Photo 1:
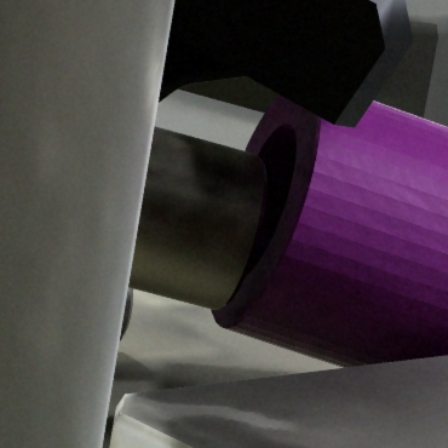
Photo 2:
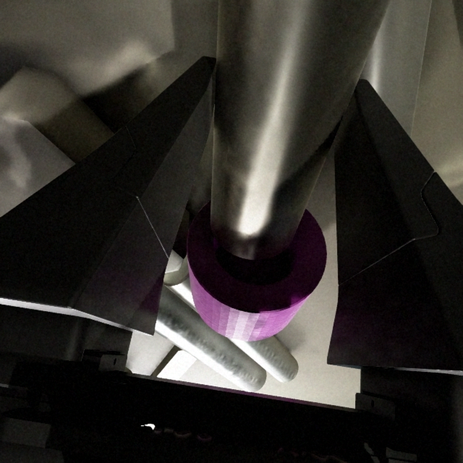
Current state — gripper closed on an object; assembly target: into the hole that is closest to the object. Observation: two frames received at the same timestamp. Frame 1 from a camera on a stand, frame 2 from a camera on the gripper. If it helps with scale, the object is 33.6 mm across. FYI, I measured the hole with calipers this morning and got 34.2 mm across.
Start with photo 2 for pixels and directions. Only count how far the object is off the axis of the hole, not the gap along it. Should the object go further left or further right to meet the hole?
right
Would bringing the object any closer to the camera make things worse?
No
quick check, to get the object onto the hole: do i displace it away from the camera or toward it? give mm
toward the camera, 6.9 mm
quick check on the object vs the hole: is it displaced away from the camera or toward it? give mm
away from the camera, 6.9 mm
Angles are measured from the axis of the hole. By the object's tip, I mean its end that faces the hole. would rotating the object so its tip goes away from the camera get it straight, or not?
yes
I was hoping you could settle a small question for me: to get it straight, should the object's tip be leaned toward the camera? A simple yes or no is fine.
No
